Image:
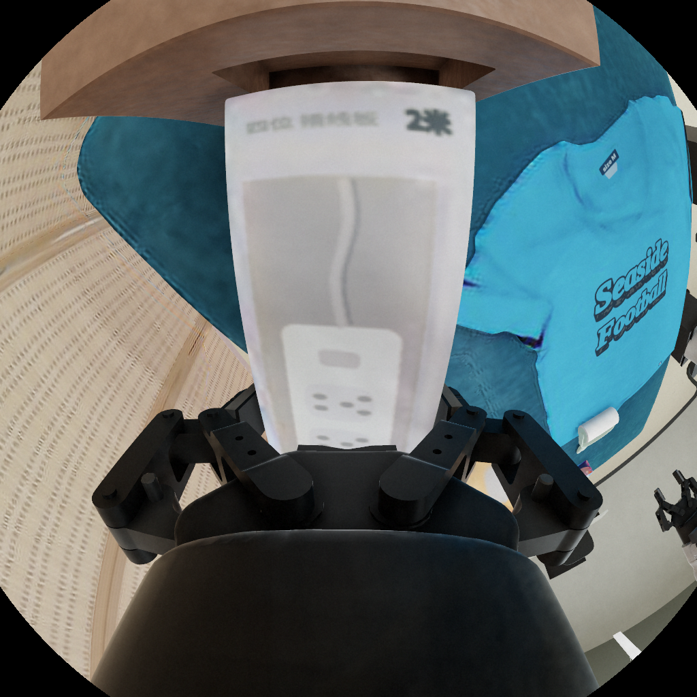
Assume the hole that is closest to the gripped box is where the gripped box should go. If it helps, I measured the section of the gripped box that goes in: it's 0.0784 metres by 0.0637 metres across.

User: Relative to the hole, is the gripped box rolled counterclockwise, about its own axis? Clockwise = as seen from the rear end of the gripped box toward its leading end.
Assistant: yes
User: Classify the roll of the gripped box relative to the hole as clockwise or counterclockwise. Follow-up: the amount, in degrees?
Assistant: counterclockwise, 6°
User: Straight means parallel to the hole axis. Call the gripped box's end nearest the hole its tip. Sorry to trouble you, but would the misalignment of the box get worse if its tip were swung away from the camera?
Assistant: Yes
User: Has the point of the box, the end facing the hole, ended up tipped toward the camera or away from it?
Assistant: Away from it
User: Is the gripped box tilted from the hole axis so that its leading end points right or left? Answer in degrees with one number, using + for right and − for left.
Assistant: 1
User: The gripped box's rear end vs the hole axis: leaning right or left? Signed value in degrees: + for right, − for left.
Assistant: -1
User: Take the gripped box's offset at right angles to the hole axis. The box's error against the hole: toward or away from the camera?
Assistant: Away
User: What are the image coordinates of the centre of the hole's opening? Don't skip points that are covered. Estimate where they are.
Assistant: (353, 80)
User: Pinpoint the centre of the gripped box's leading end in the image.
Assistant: (354, 107)
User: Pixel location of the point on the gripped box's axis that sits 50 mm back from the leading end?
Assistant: (353, 224)
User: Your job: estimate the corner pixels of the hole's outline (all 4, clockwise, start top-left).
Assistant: (210, 72), (497, 68), (438, 103), (270, 104)
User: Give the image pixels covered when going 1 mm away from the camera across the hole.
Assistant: 0.7
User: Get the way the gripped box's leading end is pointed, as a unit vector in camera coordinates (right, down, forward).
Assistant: [0.01, -0.87, -0.50]
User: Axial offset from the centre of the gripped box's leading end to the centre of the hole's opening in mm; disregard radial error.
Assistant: 11 mm
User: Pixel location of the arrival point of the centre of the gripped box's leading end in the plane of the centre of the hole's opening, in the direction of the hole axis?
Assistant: (353, 83)
